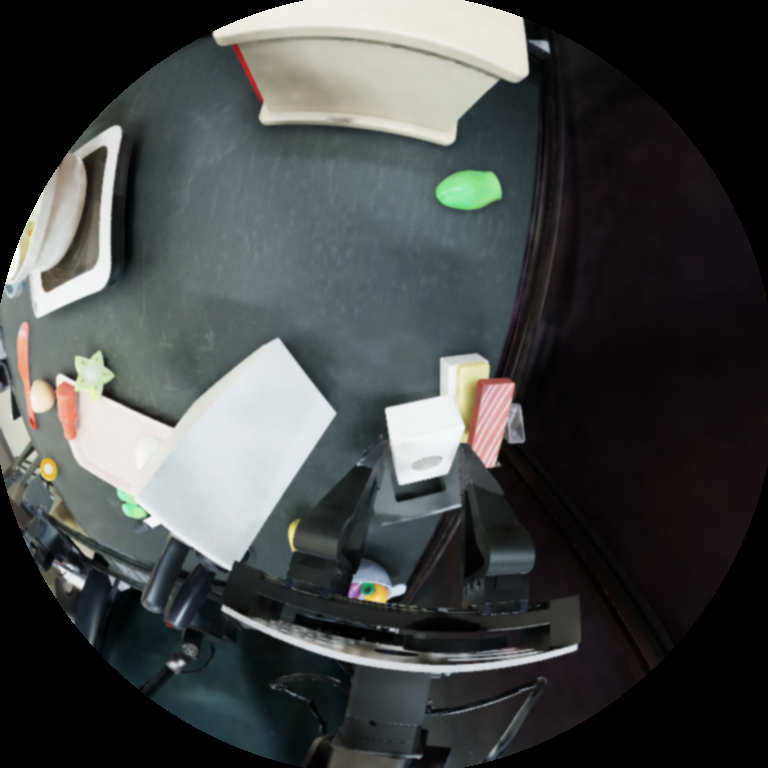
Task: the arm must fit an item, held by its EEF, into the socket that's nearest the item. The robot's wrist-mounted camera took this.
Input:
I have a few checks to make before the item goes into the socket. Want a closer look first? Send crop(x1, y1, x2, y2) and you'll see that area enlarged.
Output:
crop(350, 350, 500, 500)
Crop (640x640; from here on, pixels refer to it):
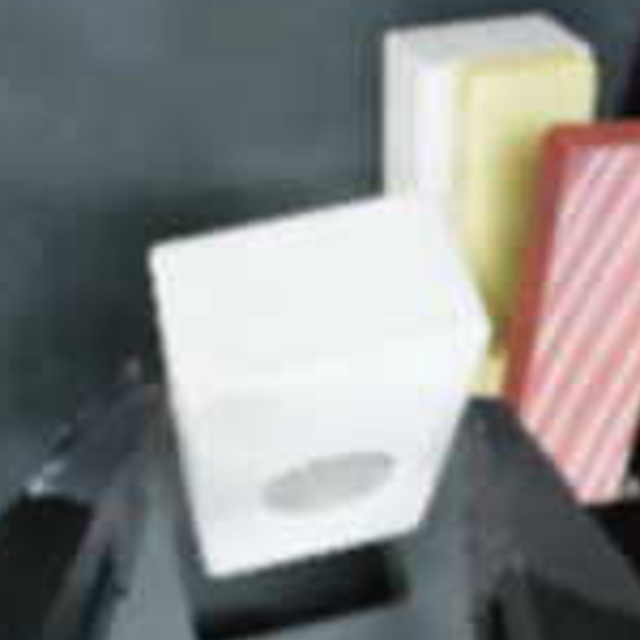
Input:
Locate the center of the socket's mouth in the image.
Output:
(290, 561)
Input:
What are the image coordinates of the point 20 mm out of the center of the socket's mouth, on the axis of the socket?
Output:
(302, 534)
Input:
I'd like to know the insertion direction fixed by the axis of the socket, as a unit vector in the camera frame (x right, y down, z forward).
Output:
[0.03, 0.55, 0.84]
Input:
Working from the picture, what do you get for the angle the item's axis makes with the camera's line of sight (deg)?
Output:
20°
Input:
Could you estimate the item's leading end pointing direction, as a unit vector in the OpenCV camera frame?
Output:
[0.08, 0.61, 0.79]
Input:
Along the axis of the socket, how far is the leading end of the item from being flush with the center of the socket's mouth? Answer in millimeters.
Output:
Hard to tell from nearly end-on: about 0 to 11 mm. A look from the side would settle it.
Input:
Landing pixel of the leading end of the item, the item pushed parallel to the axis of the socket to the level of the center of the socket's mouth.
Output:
(296, 507)
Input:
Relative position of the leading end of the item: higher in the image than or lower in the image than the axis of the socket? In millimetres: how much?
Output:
higher, 9.9 mm
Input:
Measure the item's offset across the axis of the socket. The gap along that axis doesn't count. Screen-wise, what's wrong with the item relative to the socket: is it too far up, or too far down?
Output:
It's too far up on the screen.
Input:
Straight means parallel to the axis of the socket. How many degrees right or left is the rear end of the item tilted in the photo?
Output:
3° left.
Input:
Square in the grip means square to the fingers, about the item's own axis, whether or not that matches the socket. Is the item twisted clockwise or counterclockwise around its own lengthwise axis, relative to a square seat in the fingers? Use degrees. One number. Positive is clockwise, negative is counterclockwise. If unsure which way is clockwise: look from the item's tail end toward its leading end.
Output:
-18
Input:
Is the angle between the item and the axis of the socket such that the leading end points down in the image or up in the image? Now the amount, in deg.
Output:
down, 5°
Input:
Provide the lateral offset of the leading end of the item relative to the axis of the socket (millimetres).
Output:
10.0 mm
